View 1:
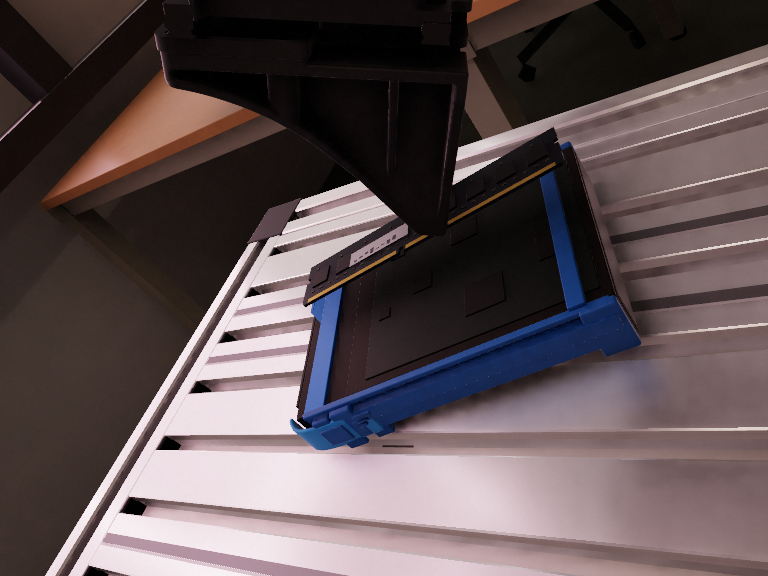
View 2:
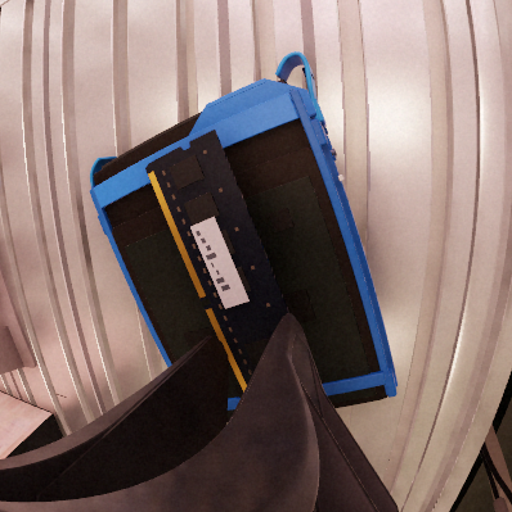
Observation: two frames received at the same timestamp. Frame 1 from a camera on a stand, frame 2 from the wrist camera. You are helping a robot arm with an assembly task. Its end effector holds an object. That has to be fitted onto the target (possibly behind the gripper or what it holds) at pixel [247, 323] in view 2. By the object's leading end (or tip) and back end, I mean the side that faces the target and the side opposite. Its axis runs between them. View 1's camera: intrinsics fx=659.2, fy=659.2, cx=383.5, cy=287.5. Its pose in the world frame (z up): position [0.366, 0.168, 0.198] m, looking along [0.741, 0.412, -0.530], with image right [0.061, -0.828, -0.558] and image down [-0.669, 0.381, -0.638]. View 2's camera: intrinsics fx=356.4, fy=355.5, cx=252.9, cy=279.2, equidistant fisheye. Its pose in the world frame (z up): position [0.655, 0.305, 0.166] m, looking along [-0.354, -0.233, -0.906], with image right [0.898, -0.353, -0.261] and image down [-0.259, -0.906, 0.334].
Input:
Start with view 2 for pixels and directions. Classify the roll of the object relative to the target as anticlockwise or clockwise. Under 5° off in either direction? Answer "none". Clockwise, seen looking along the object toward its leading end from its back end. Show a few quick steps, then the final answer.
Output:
Across its leading end, its midline runs from (180, 148) to (306, 446)
Matched to the target, that would run from (185, 145) to (301, 446)
So it's rolled about 2° anticlockwise
Answer: none

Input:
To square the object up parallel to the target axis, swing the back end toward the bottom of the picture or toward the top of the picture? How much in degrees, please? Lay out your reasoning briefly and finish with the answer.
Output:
Leading end at (249, 315)
10 mm back along its center line: (242, 325)
If it were straight, that would be at (242, 327)
The difference has a component of 1.4 px toward the top of the picture
At about 2.52 px/mm, that's 1.4 / 2.52 = 0.6 mm
Its back end leans asin(0.6 / 10) = 3° that way, so its leading end points toward the bottom of the picture
Answer: 3° down

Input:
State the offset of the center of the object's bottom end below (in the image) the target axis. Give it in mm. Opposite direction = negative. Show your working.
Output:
Leading end at (249, 315), target at (247, 323)
Gap along the axis ≈ 19.2 mm
Pushed straight on, it lands at (262, 295)
Its miss has a component of 29.6 px toward the top of the picture
Scale that way ≈ 2.09 px/mm
Offset = 29.6 / 2.09 = 14.2 mm
Answer: -14.2

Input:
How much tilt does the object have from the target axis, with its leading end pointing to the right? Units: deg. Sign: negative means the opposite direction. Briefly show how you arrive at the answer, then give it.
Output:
Leading end at (249, 315)
10 mm back along its center line: (242, 325)
If it were straight, that would be at (242, 327)
The difference has a component of 0.7 px to the right
At about 2.77 px/mm, that's 0.7 / 2.77 = 0.3 mm
Its back end leans asin(0.3 / 10) = 2° that way, so its leading end points to the left
Answer: -2

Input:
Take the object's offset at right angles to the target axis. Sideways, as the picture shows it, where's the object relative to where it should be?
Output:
Too far right

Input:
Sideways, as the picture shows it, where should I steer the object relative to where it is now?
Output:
Further left
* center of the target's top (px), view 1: (467, 259)
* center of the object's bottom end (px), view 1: (424, 225)
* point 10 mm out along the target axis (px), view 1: (456, 244)
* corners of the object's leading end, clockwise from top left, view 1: (314, 271), (556, 131), (567, 165), (305, 309)
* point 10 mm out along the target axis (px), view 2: (241, 334)
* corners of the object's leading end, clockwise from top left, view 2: (147, 166), (216, 130), (339, 439), (275, 451)
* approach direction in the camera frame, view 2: [0.26, -0.33, 0.91]
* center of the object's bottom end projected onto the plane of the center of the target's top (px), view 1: (446, 253)
